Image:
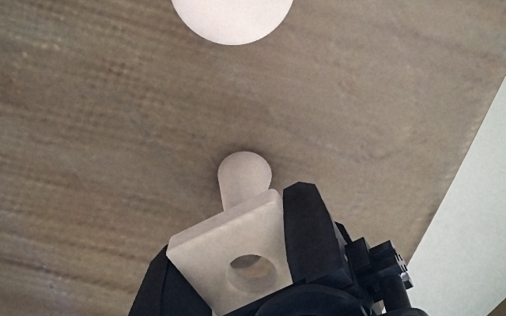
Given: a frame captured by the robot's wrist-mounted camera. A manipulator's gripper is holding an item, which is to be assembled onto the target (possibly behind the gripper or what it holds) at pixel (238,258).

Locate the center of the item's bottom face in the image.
(254, 257)
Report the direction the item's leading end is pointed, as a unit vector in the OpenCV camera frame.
[0.04, -0.47, 0.88]
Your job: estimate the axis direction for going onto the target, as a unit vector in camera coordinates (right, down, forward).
[0.03, -0.47, 0.88]
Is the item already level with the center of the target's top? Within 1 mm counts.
Yes
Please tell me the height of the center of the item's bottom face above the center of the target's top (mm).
1 mm
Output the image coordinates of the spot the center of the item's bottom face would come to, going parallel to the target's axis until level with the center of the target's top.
(254, 255)
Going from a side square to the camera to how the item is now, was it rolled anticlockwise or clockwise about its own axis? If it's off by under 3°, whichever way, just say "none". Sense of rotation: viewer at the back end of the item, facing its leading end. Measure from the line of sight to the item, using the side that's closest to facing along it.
Anticlockwise
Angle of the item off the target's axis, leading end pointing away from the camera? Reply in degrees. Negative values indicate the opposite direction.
0.3
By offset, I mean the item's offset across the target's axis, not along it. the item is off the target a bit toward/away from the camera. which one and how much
toward, 2 mm
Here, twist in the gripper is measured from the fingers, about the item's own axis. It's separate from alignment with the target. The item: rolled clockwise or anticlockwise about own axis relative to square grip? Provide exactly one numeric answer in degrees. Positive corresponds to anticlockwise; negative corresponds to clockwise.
-0.9
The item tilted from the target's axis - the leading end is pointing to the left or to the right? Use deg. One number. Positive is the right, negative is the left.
0.9
